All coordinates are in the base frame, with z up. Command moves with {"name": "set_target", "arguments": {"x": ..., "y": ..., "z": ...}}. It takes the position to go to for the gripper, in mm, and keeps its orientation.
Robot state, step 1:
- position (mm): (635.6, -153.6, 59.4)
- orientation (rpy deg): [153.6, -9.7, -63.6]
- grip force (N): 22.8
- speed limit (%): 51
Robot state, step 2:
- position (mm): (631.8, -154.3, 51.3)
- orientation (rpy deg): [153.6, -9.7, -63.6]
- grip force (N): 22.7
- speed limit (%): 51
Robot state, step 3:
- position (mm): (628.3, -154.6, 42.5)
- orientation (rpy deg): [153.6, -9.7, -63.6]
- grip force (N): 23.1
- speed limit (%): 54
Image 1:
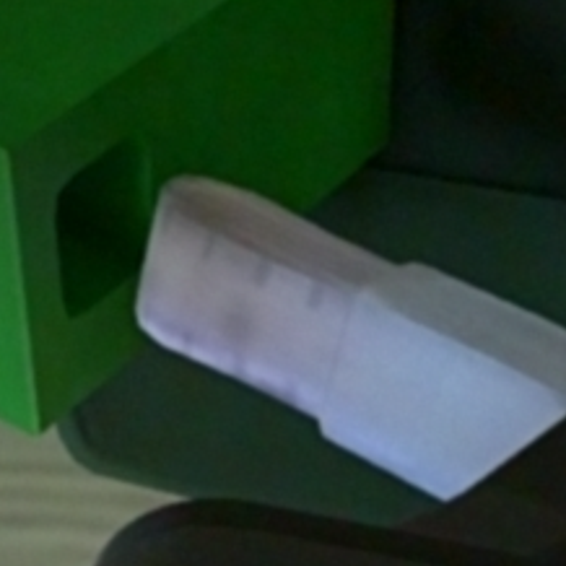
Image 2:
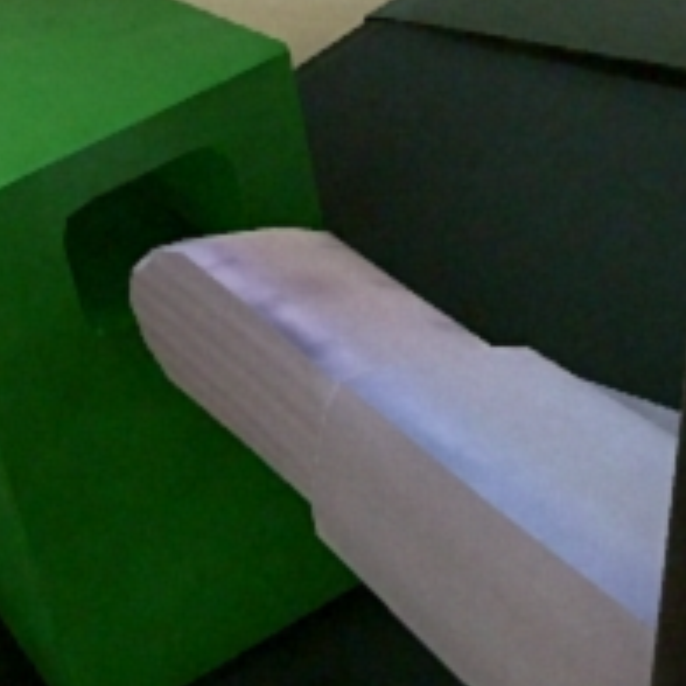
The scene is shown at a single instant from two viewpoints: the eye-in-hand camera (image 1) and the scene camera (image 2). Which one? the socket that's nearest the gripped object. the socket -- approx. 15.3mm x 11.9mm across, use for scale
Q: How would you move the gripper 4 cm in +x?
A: {"name": "set_target", "arguments": {"x": 668.3, "y": -154.6, "z": 42.5}}
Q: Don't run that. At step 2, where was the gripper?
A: (631.8, -154.3, 51.3)
